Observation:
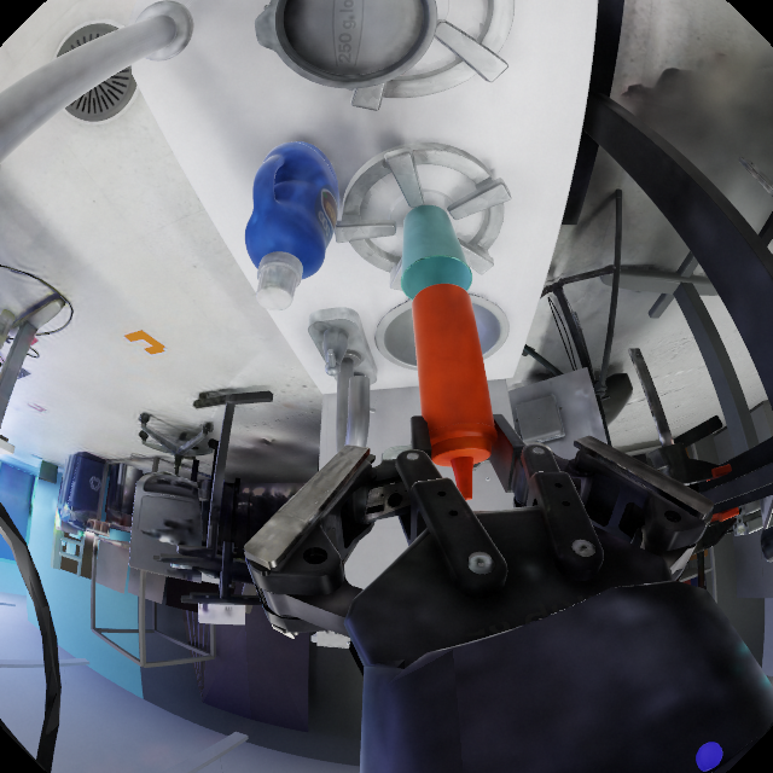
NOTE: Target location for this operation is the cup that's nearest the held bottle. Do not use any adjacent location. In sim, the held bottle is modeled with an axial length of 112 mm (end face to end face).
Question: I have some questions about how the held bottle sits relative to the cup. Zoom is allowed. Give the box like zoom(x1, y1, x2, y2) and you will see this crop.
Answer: zoom(280, 130, 700, 550)
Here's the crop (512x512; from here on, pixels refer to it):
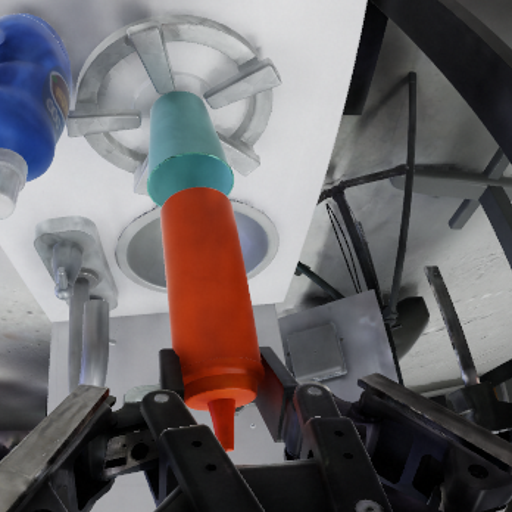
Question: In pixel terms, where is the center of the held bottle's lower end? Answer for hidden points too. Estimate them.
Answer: (196, 211)
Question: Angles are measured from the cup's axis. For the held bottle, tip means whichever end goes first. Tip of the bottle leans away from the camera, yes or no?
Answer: Yes
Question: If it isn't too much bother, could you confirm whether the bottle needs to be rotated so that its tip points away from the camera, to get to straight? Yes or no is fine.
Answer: No
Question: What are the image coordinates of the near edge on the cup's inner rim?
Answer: (185, 154)
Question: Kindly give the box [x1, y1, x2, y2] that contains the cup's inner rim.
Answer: [148, 154, 232, 211]
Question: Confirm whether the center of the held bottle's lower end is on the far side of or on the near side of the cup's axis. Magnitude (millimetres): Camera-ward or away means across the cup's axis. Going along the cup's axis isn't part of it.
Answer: near side, 14.9 mm
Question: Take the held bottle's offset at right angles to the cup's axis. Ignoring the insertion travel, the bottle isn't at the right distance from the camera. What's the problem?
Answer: It's too close to the camera.
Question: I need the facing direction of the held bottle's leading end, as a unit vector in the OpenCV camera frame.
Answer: [-0.02, -0.87, 0.49]
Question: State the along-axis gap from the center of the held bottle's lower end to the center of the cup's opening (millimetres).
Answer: 31.8 mm
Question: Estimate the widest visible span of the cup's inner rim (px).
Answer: 84 px
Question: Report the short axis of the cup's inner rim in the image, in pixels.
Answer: 57 px
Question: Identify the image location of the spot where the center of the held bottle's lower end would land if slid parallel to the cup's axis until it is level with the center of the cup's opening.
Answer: (189, 165)
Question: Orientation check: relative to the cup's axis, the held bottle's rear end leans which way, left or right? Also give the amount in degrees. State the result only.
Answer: 0°
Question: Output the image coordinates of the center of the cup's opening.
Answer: (190, 185)
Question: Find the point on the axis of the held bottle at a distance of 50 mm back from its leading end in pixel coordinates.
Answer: (209, 301)
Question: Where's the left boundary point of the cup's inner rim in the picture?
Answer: (149, 191)
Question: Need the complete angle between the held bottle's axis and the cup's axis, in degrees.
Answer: 2°
